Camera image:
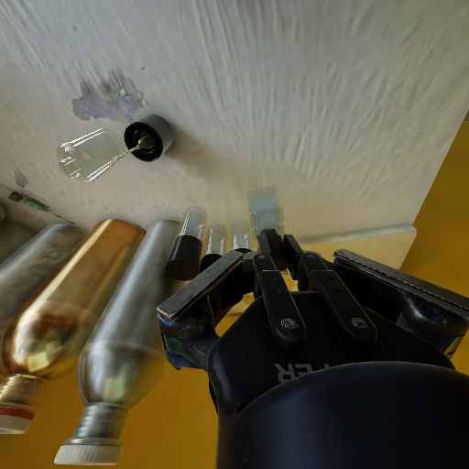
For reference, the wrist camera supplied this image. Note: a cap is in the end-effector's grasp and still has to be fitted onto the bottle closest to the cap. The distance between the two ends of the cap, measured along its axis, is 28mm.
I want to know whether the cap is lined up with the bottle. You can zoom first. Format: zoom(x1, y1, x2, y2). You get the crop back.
zoom(220, 170, 320, 270)
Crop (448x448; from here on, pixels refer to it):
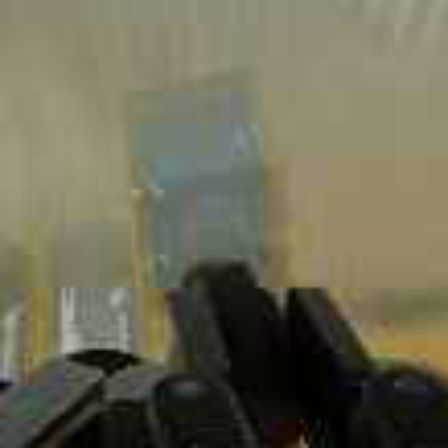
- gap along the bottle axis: 22 mm
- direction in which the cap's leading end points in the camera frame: [-0.01, -0.69, 0.72]
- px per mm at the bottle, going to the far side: 3.6
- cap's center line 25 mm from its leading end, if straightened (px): (253, 411)
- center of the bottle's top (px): (219, 246)
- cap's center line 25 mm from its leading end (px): (253, 418)
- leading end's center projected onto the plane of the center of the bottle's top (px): (219, 252)

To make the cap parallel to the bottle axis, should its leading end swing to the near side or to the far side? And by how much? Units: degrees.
far side, 4°

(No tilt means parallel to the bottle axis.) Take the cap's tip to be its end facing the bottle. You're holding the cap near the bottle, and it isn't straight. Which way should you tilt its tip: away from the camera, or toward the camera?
away
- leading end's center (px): (233, 318)
